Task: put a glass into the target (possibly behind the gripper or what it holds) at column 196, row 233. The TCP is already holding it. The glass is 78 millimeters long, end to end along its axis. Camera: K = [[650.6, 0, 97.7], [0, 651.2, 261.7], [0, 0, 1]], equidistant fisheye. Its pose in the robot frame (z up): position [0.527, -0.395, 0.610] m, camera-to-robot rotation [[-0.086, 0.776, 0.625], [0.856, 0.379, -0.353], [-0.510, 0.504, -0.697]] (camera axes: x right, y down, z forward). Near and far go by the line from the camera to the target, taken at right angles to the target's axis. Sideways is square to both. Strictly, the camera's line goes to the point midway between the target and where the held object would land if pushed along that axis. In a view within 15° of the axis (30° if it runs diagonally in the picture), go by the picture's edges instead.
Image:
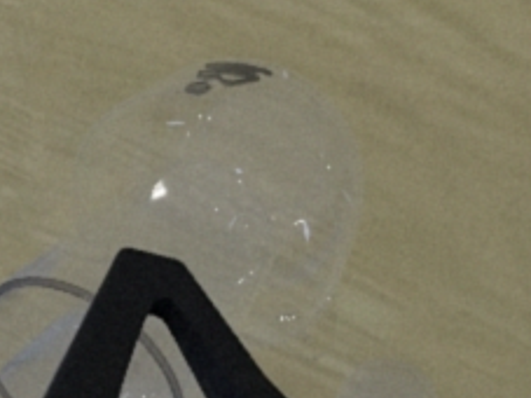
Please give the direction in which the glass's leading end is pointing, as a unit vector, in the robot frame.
[0.01, -0.01, -1.00]
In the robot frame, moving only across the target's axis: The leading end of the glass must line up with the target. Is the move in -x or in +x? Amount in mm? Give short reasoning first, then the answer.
Move right ≈ -0.5 mm, along [0.38, 0.92, 0.00]
Move away from the camera ≈ 6.9 mm, along [0.92, -0.38, 0.00]
x: -0.5 × 0.38 + 6.9 × 0.92 = 6.2 mm
So: +x, 6.2 mm
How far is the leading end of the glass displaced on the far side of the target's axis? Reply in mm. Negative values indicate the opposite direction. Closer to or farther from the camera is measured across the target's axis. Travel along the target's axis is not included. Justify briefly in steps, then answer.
Leading end at (205, 224), target at (196, 233)
Gap along the axis ≈ 2.5 mm
Pushed straight in, it lands at (208, 221)
Its miss has a component of 17.4 px toward the camera
Scale that way ≈ 2.52 px/mm
Offset = 17.4 / 2.52 = 6.9 mm
So: -6.9
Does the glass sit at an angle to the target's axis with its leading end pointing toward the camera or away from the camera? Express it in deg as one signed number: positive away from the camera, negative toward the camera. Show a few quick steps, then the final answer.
Leading end at (205, 224)
10 mm back along its center line: (192, 240)
If it were straight, that would be at (192, 240)
The difference has a component of 0.4 px toward the camera
At about 2.63 px/mm, that's 0.4 / 2.63 = 0.2 mm
Its rear end leans asin(0.2 / 10) = 1° that way, so its leading end points away from the camera
So: 1
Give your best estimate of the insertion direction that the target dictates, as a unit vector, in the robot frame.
[0.00, 0.00, -1.00]
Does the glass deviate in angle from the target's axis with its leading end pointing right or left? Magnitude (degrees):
0 deg
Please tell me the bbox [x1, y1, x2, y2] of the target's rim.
[75, 95, 336, 349]
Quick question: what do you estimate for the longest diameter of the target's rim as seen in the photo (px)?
286 px
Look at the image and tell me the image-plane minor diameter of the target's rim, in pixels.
226 px
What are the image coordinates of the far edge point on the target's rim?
(132, 309)
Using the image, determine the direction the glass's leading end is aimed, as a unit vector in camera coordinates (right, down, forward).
[0.50, -0.50, 0.71]
